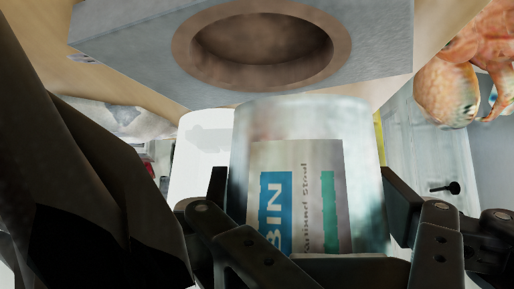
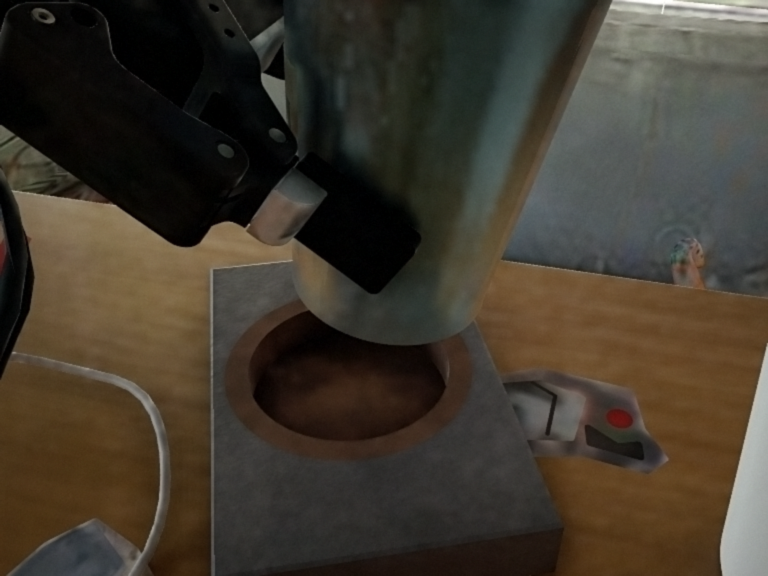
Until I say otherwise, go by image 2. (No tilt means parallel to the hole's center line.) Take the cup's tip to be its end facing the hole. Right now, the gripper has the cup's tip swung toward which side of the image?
Left
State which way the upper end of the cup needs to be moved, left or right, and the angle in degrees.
Left, 8 degrees
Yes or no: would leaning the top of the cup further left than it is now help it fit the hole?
yes
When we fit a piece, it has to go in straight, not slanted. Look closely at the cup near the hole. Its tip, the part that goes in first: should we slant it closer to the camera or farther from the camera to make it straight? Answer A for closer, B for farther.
A
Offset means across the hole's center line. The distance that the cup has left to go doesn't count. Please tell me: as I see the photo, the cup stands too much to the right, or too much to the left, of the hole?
Too much to the right
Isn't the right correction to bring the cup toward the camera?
Yes
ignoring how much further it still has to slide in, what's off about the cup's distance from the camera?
it's too far
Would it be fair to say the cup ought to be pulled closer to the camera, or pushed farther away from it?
pulled
